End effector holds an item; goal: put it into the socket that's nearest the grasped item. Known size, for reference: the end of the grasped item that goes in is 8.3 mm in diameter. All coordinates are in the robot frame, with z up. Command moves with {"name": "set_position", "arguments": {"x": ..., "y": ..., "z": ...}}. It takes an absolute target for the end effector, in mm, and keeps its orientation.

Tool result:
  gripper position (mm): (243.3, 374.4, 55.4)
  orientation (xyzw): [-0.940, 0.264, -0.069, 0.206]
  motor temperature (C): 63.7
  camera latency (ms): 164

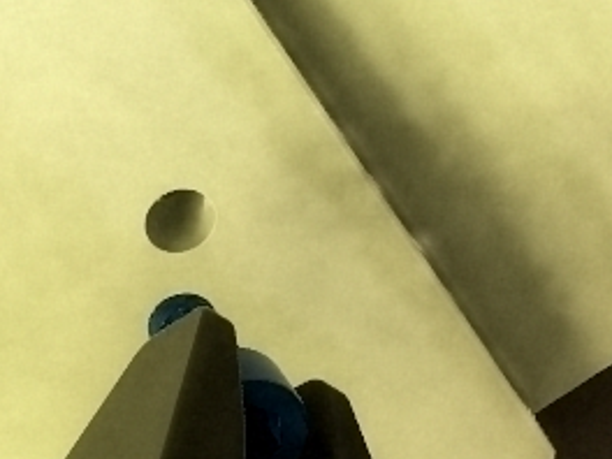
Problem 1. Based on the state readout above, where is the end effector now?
(243.3, 374.4, 55.4)
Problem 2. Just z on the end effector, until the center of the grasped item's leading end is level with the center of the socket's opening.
{"name": "set_position", "arguments": {"x": 243.3, "y": 374.4, "z": 37.7}}
